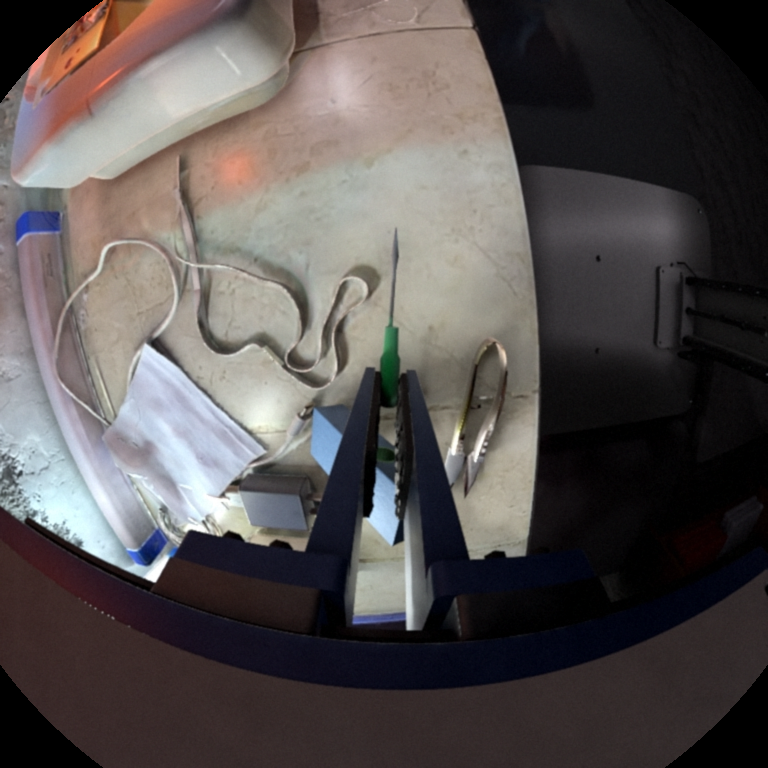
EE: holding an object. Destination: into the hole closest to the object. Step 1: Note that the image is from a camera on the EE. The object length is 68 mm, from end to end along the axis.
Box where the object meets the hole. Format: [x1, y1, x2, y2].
[270, 300, 490, 520]
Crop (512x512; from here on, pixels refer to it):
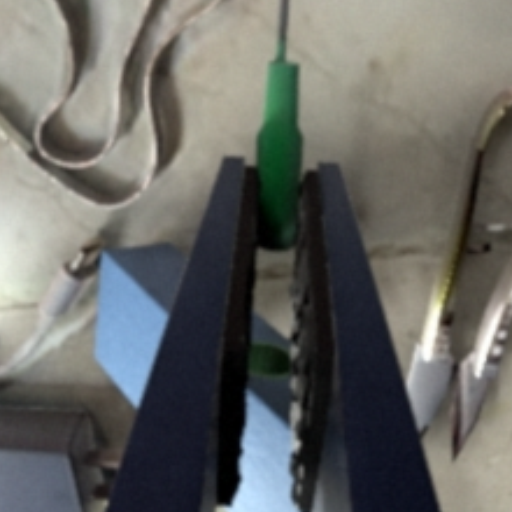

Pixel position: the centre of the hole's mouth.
[265, 359]

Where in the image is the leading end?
[274, 245]

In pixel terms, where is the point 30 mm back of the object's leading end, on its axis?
[283, 70]

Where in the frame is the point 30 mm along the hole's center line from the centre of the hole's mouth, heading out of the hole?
[292, 214]

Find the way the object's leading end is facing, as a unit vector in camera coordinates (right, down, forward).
[-0.04, 0.95, 0.31]

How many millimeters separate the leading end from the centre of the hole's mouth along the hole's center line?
26.0 mm

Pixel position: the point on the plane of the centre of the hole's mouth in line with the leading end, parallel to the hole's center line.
[252, 373]

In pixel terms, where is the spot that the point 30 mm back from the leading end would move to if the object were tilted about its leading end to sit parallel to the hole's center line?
[305, 73]

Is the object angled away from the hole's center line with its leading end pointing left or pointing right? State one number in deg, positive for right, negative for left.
7

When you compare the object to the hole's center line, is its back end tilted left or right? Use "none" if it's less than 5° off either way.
left

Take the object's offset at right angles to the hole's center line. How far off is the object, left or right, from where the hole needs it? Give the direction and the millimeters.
2.1 mm left

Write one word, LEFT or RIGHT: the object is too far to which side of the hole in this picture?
LEFT

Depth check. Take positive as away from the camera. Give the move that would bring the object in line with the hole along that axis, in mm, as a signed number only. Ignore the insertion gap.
+5.8

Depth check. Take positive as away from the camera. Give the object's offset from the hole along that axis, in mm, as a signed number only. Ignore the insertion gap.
-5.8

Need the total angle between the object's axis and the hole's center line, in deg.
7°
